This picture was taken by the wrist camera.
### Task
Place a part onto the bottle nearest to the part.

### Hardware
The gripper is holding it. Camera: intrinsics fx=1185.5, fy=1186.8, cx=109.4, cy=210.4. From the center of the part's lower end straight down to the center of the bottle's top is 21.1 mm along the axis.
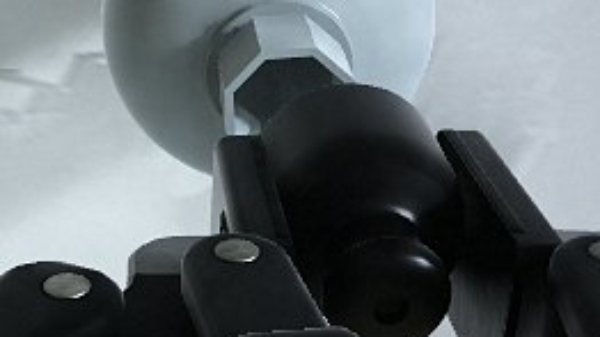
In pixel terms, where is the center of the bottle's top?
(290, 109)
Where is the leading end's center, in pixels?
(339, 165)
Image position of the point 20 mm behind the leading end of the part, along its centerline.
(365, 237)
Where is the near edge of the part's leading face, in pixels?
(315, 84)
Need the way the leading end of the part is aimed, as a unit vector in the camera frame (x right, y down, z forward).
[0.00, -0.51, 0.86]
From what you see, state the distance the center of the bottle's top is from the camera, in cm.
19.6 cm
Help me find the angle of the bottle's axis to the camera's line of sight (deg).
25°
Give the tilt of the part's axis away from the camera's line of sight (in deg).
30°
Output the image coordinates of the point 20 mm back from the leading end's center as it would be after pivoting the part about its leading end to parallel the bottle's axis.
(362, 233)
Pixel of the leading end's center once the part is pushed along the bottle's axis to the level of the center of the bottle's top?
(320, 107)
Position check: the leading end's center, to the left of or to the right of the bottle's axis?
right
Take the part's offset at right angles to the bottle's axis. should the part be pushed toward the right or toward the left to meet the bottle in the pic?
toward the left
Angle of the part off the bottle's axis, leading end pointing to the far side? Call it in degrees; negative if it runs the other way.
-2
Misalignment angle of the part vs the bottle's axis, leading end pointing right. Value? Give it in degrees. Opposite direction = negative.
0
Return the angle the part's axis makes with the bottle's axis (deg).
2°
